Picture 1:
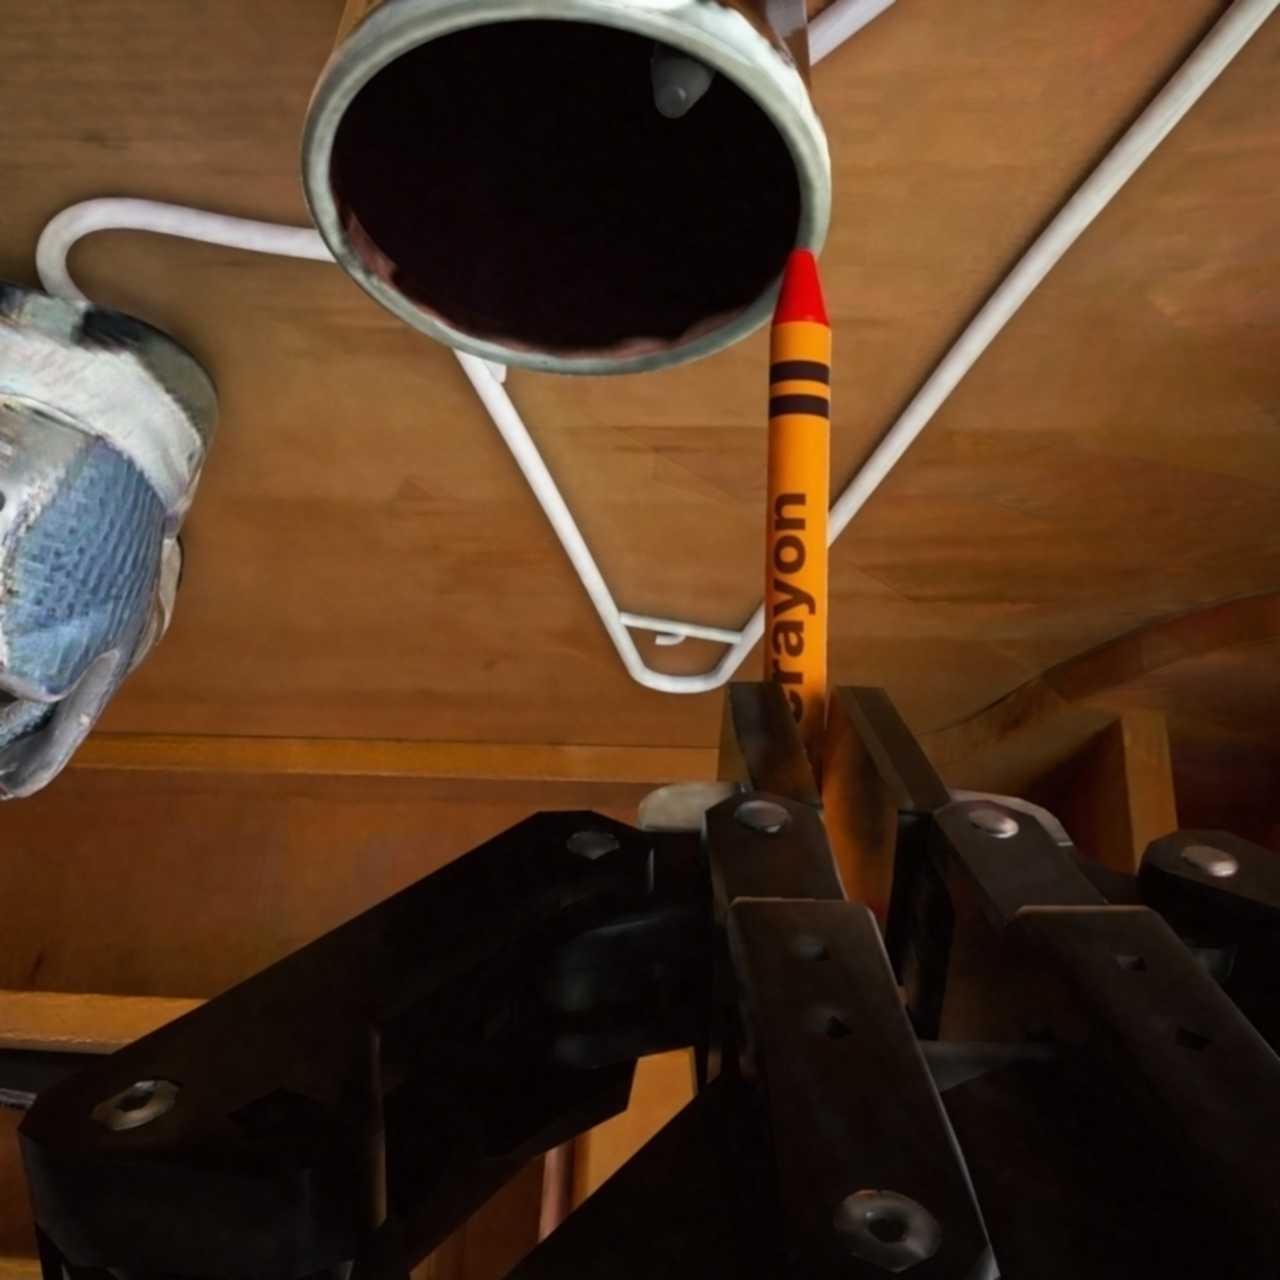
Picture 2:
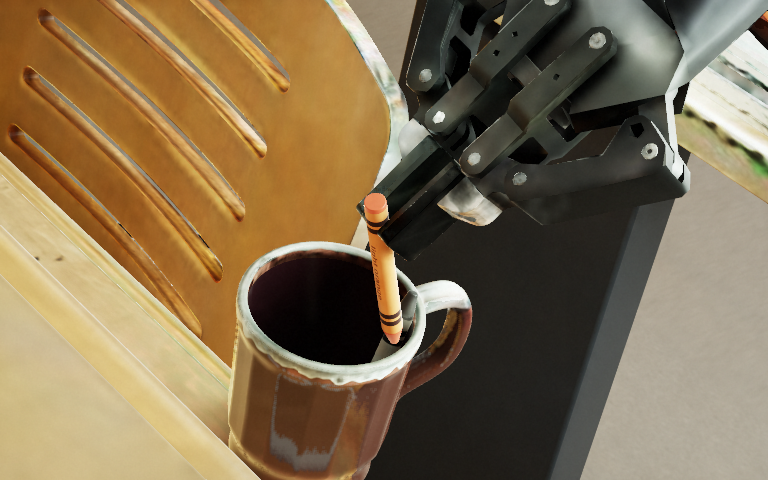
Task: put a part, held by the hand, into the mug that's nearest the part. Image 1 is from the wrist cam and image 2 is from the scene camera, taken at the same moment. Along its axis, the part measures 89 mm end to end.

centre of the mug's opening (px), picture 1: (564, 222)
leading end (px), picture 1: (801, 251)
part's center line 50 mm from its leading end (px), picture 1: (795, 615)
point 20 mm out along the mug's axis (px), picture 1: (552, 336)
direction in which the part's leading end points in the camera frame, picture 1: [0.03, -0.99, 0.10]
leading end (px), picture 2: (394, 341)
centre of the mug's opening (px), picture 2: (332, 303)
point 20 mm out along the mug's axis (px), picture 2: (340, 265)
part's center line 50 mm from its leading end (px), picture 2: (383, 265)
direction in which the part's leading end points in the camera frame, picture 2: [0.08, 0.58, 0.81]
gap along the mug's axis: 6.5 mm
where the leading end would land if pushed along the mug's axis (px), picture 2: (391, 353)
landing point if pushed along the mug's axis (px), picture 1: (801, 215)
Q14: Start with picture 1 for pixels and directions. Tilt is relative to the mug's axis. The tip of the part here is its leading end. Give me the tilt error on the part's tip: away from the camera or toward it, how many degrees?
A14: Toward the camera, 19°
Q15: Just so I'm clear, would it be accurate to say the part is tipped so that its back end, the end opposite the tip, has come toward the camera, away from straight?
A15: No
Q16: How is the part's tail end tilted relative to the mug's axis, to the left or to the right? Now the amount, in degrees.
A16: right, 2 degrees
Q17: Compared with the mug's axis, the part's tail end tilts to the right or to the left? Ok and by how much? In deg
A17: right, 2 degrees
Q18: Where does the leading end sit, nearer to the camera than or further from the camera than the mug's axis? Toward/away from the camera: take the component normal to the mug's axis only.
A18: nearer
